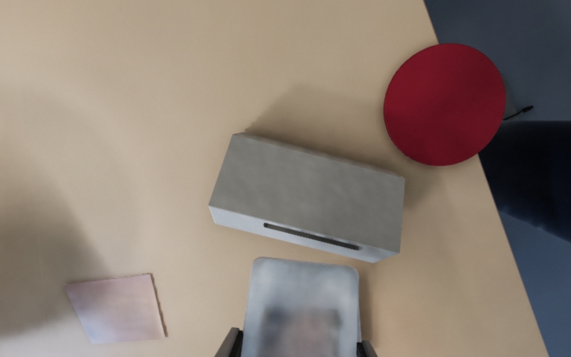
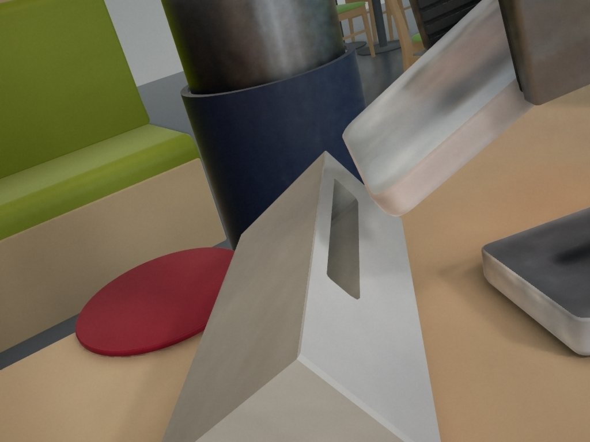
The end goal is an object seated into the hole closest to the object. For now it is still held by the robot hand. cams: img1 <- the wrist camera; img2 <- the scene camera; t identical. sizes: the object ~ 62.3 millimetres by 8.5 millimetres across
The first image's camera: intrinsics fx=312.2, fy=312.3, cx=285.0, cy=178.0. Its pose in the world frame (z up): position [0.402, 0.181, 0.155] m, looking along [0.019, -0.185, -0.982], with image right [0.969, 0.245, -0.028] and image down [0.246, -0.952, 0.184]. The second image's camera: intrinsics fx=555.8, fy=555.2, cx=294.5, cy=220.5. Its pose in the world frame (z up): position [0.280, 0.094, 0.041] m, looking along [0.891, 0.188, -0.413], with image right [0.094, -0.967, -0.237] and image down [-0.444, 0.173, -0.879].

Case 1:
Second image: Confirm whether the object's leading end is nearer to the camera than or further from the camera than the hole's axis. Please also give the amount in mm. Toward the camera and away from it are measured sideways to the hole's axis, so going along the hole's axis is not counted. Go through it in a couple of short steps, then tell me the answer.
The second image: leading end at (362, 171), hole at (345, 230)
The first image: leading end at (305, 261), hole at (312, 237)
Let g be the gap along the axis, d the offset away from the second image's camera, and s the offset downward in the second image
s ≈ -9.4 mm
In the second image it looks 14.8 mm out along the axis: 0.94 g + 0.34 d + 0.01 s = 14.8
In the first image it looks -1.5 mm across the axis (right is positive): 0.9 d - 0.44 s = -1.5
Solving: g = 18.1 mm, d = -6.3 mm
Answer: Nearer, 6.3 mm
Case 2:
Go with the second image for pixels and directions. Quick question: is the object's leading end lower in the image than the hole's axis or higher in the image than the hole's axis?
Higher
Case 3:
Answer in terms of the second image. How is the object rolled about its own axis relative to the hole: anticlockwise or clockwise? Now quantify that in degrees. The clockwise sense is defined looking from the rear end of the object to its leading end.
Anticlockwise, 5°
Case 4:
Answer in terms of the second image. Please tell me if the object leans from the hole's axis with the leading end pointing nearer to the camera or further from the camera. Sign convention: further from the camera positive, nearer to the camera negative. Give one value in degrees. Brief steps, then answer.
If it were straight, the object would be seen about 76° from end-on
It's seen about 84° from end-on
Its rear end leans 84 - 76 = 8° further from the camera, so its leading end points nearer to the camera
Answer: -8
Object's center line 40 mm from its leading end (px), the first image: (299, 336)
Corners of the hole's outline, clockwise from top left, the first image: (263, 222), (365, 247), (358, 251), (263, 226)
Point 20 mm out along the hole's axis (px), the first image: (306, 268)
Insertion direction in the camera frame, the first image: [0.22, -0.89, 0.40]
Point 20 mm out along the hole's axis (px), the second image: (392, 187)
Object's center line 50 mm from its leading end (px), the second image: (505, 43)
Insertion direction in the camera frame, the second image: [-0.66, 0.64, 0.39]
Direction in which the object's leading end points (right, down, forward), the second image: [-0.72, 0.65, 0.25]
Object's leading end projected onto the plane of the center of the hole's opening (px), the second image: (318, 212)
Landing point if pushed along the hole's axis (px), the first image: (311, 232)
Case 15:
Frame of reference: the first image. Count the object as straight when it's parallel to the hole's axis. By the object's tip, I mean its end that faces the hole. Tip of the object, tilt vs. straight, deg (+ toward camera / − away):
5°
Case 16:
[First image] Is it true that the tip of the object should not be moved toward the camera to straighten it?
Yes
